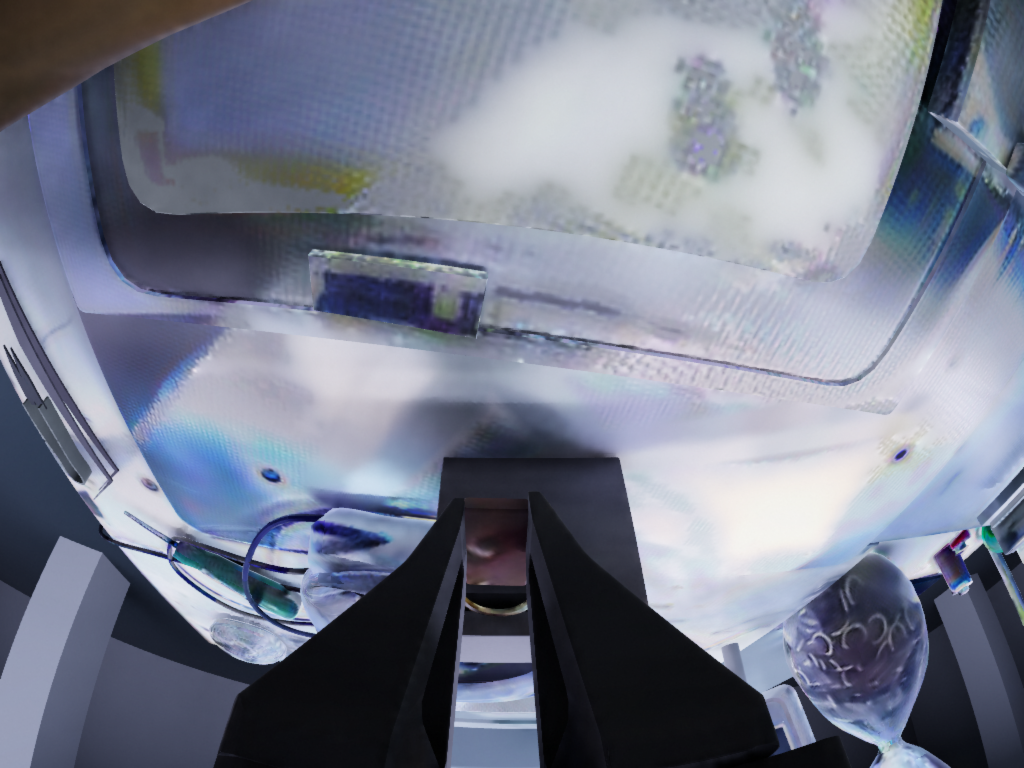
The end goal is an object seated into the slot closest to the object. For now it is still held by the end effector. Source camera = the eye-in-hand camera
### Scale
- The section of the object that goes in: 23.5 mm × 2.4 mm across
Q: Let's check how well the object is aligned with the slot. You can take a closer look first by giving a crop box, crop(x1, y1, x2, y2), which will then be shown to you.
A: crop(400, 500, 610, 710)
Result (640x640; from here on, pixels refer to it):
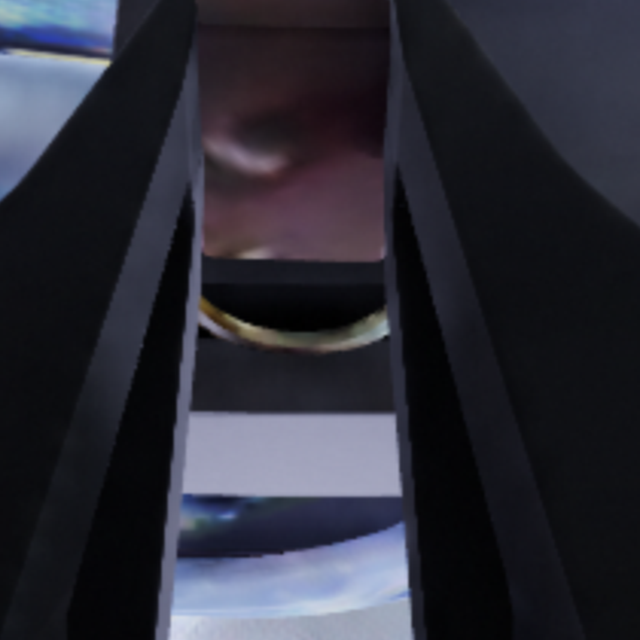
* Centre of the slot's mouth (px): (294, 312)
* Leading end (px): (296, 350)
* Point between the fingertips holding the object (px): (293, 45)
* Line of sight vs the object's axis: 33.4°
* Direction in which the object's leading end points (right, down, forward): [-0.02, 0.88, 0.48]
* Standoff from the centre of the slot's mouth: 0 mm
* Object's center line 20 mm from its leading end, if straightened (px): (294, 266)
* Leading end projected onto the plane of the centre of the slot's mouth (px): (296, 351)
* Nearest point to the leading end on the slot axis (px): (294, 310)
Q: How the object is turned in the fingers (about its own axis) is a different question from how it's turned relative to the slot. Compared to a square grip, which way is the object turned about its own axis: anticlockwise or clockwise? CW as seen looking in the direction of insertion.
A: Clockwise
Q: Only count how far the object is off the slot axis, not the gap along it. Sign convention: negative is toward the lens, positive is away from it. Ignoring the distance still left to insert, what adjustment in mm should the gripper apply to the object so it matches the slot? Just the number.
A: 4
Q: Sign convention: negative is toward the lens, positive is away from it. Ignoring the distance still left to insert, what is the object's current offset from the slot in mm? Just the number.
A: -4
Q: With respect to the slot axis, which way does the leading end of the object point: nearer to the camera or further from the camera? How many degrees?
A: 11.7° nearer
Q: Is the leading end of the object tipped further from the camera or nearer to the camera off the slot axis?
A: Nearer
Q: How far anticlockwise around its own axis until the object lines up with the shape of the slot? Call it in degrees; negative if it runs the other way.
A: 1.5
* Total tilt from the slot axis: 11.7°
